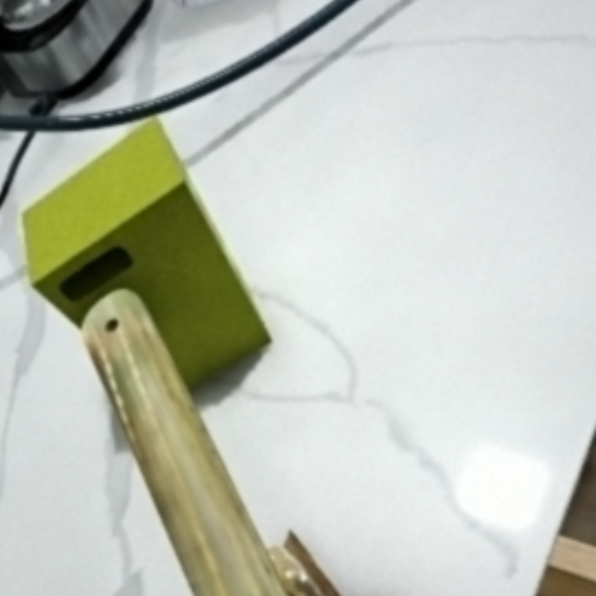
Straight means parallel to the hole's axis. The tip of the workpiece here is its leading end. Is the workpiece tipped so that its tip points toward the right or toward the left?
Its tip points toward the left.
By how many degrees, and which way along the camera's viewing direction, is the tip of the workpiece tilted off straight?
3° away from the camera
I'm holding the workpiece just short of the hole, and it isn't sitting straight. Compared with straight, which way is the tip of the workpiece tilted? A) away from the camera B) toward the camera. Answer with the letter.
A
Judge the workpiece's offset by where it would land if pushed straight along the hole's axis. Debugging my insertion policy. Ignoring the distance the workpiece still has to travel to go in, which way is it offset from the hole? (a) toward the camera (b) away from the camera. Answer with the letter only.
b
